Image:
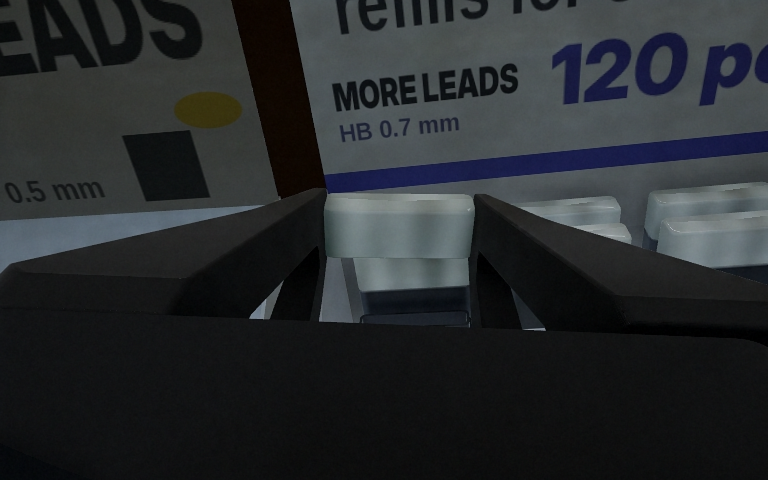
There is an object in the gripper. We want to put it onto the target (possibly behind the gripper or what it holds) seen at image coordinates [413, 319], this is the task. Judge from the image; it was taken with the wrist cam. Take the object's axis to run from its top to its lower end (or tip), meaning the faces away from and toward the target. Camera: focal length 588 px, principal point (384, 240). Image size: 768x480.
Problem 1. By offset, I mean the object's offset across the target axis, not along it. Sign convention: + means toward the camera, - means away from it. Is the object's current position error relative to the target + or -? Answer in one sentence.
The error is +.
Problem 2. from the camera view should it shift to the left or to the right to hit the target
to the right
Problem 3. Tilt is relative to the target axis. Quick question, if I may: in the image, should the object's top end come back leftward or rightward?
It should come back 7° leftward.
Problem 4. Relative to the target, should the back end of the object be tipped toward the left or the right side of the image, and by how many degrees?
Toward the left side, 7 degrees
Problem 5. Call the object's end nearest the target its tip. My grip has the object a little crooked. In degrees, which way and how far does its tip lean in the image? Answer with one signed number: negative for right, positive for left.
7°
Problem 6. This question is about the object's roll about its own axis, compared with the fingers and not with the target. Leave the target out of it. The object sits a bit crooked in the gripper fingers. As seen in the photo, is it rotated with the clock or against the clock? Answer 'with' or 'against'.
against
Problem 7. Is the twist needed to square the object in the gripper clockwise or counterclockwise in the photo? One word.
clockwise
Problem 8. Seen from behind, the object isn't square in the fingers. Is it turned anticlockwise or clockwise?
anticlockwise
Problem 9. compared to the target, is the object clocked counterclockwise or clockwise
counterclockwise
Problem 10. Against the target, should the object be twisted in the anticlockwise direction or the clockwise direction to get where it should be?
clockwise
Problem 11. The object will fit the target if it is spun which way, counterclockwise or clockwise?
clockwise
